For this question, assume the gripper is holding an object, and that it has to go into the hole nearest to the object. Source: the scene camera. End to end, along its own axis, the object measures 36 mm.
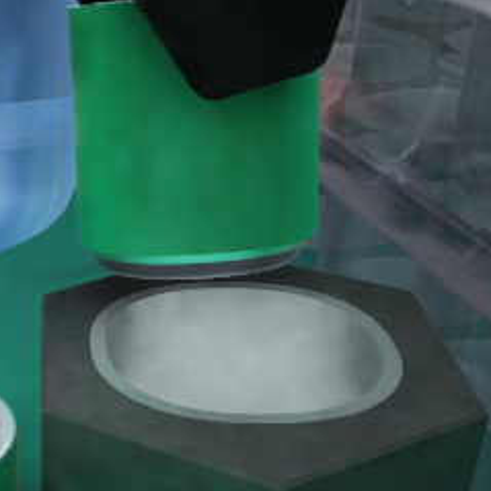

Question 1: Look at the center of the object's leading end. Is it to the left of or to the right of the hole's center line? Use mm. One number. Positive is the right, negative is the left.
-6.5

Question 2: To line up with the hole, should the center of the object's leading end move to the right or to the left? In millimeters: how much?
right, 6.5 mm

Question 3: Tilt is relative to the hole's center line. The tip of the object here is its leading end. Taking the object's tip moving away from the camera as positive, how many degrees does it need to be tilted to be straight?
13°

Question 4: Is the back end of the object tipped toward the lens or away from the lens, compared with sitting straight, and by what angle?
Away from the lens, 13°

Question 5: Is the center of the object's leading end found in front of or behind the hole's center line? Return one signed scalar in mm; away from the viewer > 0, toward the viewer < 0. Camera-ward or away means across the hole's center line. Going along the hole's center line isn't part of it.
16.1

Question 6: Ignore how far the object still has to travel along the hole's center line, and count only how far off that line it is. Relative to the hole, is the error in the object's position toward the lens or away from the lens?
Away from the lens

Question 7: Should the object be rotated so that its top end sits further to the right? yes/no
yes

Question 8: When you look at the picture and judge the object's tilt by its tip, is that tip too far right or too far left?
The tip is too far right.
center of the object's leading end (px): (193, 263)
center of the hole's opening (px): (238, 345)
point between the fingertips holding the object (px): (211, 64)
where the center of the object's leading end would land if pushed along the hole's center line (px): (192, 281)
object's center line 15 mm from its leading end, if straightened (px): (202, 160)
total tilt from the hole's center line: 14°
